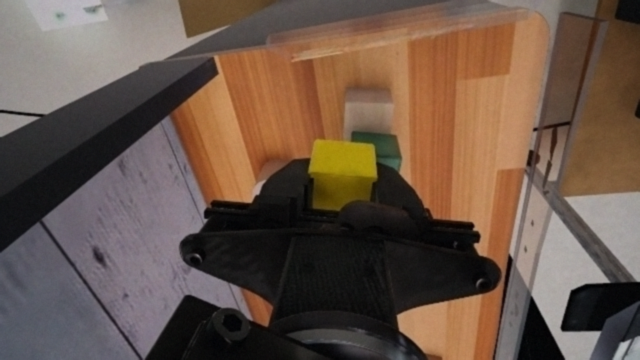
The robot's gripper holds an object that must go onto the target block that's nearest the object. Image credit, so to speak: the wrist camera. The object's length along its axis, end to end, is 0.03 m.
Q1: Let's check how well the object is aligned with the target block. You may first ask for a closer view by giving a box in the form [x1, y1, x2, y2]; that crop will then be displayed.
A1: [260, 30, 440, 210]
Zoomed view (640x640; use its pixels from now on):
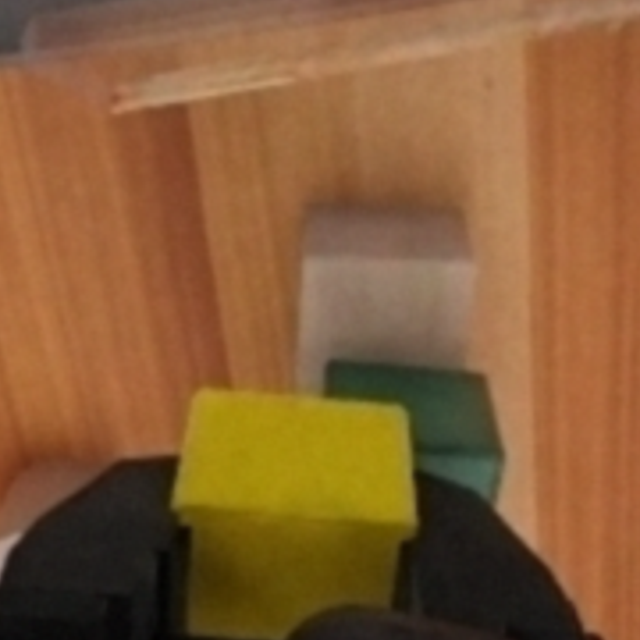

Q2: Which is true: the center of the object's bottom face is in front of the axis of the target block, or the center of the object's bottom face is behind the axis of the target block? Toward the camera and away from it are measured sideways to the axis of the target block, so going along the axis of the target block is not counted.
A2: in front

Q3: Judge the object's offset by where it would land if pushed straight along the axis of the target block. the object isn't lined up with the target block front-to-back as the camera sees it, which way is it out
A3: forward, toward the camera

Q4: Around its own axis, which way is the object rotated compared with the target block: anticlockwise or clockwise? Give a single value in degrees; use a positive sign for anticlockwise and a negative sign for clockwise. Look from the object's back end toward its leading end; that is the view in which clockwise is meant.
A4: +0.2

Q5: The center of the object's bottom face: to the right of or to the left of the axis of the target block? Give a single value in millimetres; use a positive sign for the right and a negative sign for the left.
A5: -16.2

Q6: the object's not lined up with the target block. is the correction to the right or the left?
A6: to the right

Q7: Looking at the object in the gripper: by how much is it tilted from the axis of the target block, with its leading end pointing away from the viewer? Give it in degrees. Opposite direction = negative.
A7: -0.9

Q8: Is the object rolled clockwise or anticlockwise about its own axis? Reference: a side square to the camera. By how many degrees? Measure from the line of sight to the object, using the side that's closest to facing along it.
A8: 1.9° clockwise

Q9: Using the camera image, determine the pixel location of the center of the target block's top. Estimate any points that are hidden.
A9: (402, 525)

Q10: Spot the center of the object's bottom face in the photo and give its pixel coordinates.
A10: (292, 481)

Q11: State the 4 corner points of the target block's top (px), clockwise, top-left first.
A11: (322, 437), (508, 454), (477, 607), (304, 590)

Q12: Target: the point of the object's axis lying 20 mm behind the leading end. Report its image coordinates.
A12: (287, 561)

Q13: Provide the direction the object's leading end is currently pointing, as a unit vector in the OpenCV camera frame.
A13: [0.08, -0.55, 0.83]

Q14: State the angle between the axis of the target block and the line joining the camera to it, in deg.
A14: 31.9

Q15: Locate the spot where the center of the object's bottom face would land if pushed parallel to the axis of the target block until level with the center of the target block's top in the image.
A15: (295, 431)

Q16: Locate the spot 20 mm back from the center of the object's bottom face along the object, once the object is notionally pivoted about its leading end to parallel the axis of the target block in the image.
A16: (286, 559)

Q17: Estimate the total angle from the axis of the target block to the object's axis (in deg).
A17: 0.9
